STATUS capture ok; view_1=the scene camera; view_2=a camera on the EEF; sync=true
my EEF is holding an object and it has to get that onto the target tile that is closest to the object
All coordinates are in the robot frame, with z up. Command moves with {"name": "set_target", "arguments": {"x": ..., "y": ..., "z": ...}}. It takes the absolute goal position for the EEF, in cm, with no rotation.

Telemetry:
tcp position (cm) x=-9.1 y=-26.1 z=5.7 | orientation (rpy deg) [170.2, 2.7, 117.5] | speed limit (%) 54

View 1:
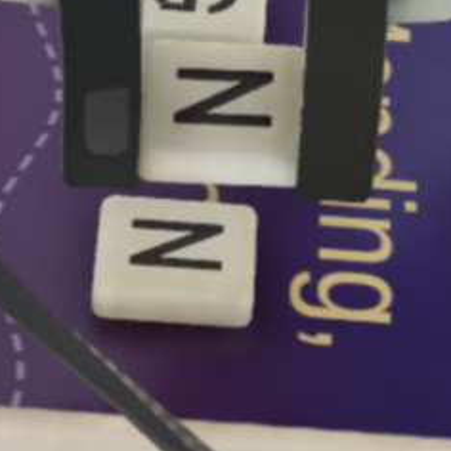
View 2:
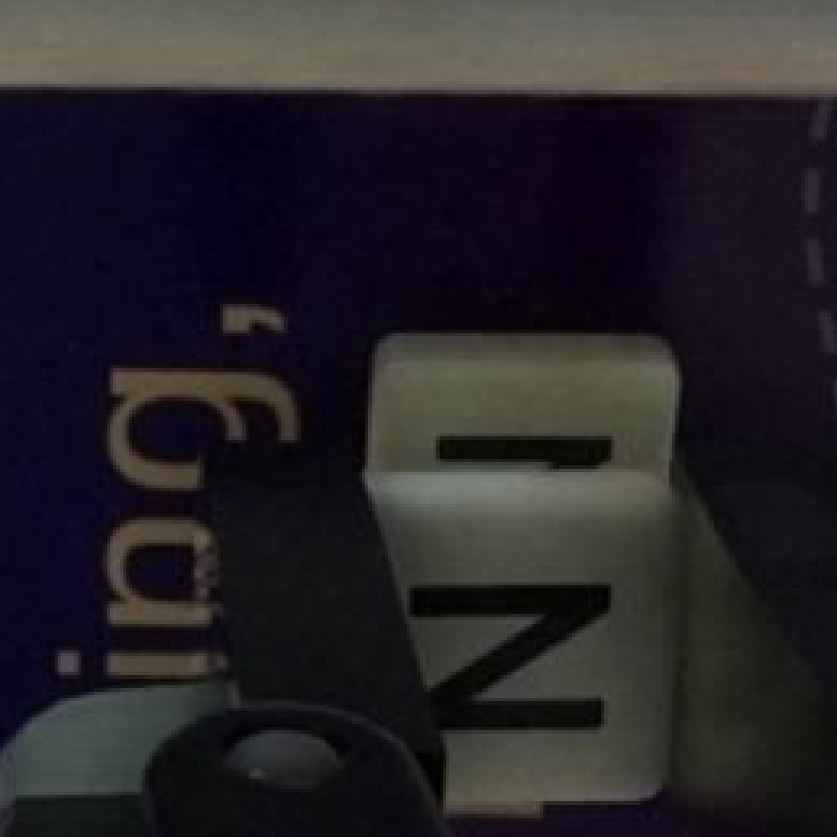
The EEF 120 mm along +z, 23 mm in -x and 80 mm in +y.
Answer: {"name": "set_target", "arguments": {"x": -11.4, "y": -18.1, "z": 17.7}}
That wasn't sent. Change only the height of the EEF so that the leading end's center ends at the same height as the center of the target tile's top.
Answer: {"name": "set_target", "arguments": {"x": -9.1, "y": -26.1, "z": 3.4}}
